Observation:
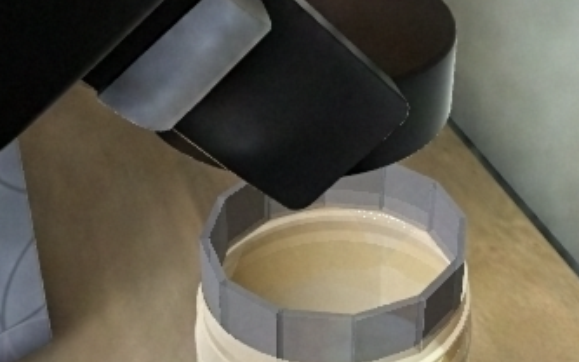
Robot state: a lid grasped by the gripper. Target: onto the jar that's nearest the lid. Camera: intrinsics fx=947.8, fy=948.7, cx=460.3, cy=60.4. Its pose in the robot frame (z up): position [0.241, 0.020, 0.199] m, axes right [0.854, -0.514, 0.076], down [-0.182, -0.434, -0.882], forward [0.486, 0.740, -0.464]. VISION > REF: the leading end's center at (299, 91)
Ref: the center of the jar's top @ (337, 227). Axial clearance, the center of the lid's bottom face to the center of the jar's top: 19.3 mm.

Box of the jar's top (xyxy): [202, 155, 467, 319]
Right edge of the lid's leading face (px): (450, 95)
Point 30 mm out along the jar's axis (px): (340, 63)
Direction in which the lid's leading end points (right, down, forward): [-0.11, 0.88, 0.47]
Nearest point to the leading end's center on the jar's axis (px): (339, 125)
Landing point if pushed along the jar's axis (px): (299, 189)
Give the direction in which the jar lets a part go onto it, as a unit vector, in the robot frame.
[0.00, 0.00, -1.00]
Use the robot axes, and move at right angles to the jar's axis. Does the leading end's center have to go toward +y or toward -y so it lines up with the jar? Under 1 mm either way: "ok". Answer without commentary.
-y
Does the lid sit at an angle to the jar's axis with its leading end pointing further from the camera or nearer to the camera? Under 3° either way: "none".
none
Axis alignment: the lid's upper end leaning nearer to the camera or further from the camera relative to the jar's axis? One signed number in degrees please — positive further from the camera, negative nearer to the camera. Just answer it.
-1
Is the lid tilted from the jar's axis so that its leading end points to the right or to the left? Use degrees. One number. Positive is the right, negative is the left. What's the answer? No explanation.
-2
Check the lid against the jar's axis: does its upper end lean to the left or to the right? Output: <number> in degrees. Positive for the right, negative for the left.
2
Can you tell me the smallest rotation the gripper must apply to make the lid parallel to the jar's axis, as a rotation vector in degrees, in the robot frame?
[-1, -1, 0]
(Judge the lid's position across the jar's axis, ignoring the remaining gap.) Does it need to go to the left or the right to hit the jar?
right
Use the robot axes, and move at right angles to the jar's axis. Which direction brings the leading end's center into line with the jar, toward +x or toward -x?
+x
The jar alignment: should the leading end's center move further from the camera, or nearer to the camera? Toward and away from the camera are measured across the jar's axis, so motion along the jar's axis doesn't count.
Nearer
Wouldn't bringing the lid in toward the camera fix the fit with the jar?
Yes
